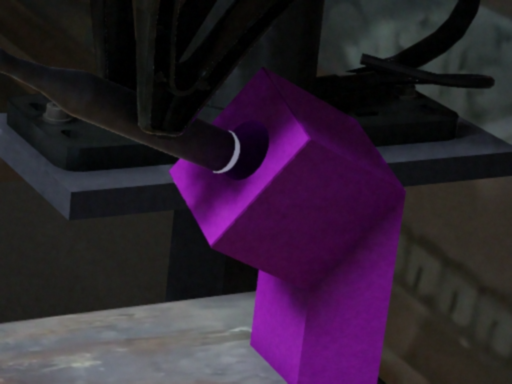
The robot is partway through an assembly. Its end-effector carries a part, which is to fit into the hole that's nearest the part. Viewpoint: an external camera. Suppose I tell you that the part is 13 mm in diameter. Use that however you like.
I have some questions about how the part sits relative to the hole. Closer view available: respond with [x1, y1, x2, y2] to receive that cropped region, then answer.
[90, 30, 320, 260]
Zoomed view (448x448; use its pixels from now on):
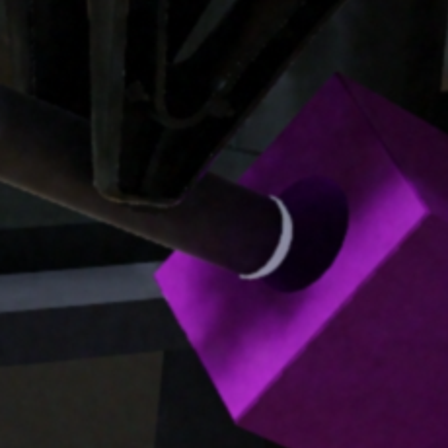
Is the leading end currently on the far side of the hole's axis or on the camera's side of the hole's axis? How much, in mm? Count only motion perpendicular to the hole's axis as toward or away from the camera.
Far side, 4.1 mm
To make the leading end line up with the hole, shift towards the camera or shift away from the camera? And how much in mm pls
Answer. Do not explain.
Towards, 4.1 mm
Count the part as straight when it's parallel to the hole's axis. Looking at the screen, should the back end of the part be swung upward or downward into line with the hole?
upward
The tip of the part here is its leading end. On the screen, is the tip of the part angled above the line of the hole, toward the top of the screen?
Yes
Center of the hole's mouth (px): (301, 234)
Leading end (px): (270, 242)
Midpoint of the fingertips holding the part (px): (95, 178)
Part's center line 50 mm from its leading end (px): (18, 139)
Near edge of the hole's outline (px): (339, 253)
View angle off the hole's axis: 48°
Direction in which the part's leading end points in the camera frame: [0.70, 0.28, 0.66]
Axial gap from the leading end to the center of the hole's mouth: 1.3 mm
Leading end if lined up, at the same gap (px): (295, 231)
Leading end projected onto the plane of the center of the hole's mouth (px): (275, 245)
